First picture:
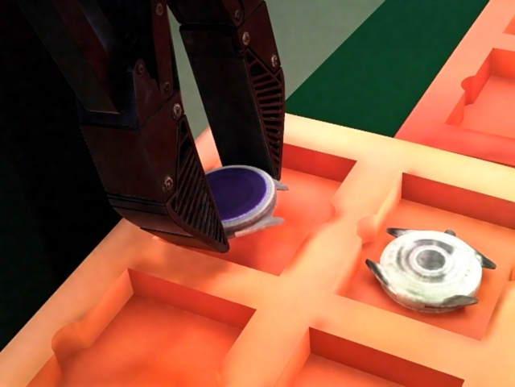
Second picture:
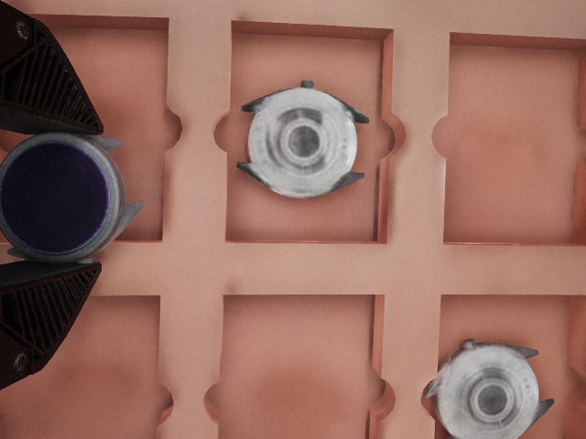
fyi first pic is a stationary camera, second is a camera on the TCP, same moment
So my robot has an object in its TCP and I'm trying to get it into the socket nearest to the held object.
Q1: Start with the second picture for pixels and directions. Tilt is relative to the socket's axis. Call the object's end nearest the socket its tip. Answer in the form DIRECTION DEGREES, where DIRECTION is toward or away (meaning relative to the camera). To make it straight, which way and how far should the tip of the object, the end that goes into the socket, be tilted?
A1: away 7
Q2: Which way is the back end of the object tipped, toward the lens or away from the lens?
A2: Away from the lens
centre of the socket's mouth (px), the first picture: (259, 198)
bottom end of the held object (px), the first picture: (230, 212)
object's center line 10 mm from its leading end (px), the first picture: (225, 193)
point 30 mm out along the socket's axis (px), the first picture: (254, 145)
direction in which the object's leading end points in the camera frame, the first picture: [0.18, 0.78, 0.60]
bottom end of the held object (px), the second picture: (68, 198)
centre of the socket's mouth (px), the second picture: (80, 130)
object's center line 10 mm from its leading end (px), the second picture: (54, 197)
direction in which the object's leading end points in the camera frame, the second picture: [0.05, -0.02, 1.00]
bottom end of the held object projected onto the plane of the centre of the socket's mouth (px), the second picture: (78, 198)
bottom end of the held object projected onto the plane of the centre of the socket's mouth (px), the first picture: (232, 233)
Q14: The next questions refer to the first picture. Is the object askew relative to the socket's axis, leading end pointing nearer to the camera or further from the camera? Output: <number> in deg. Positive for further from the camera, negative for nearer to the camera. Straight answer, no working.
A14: -4
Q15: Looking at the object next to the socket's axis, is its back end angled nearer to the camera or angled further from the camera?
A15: further
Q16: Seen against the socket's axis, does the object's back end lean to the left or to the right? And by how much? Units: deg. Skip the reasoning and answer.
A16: left, 6 degrees
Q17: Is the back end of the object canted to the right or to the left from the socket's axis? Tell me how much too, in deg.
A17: left, 6 degrees
